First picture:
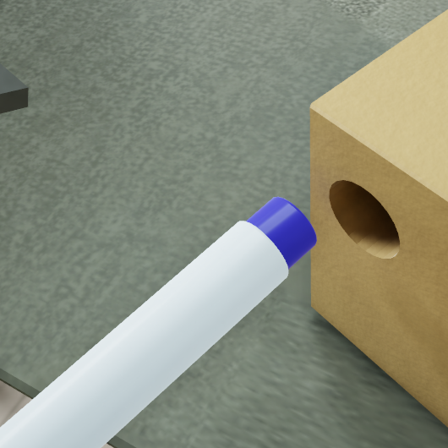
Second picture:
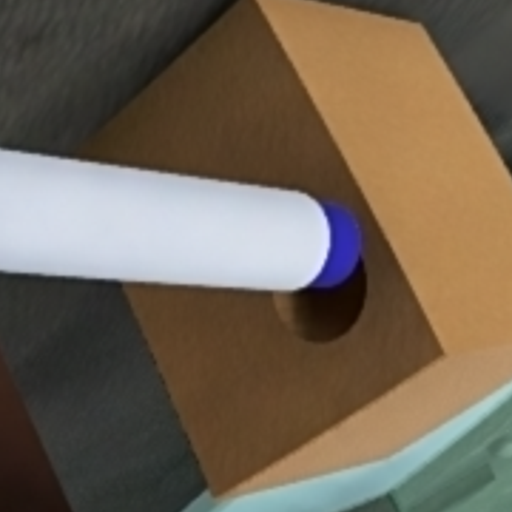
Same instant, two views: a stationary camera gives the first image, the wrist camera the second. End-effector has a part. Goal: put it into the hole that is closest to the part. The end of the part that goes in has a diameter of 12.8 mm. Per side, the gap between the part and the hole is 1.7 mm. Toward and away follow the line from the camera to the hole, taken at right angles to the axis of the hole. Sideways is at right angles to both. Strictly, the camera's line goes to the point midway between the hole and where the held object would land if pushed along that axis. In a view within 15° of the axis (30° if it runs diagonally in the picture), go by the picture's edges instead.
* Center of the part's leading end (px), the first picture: (295, 220)
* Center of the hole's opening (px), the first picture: (363, 219)
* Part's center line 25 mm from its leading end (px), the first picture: (191, 312)
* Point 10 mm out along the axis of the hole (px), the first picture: (322, 252)
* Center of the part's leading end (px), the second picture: (329, 245)
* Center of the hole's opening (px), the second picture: (318, 284)
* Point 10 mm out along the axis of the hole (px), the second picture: (278, 287)
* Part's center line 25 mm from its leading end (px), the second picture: (204, 231)
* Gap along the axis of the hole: 8 mm
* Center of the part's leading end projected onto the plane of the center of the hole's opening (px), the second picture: (359, 244)
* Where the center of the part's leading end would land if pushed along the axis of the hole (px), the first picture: (326, 196)
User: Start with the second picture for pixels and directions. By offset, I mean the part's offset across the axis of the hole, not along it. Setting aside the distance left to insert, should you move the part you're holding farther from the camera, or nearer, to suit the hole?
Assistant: Farther
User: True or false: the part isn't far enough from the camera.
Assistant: True
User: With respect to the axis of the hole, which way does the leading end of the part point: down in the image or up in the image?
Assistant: Down
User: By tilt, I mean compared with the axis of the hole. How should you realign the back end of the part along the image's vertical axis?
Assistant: Tilt it down
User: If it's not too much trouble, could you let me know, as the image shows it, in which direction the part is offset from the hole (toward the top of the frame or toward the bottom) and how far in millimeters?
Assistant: Toward the top of the frame, 5 mm
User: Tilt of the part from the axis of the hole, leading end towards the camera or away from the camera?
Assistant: Towards
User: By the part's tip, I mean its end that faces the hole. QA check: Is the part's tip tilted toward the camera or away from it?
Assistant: The tip is tilted 4.2° toward the camera.
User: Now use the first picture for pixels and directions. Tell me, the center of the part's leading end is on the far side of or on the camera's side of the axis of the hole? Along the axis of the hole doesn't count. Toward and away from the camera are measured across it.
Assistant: Far side
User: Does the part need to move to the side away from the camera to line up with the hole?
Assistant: No
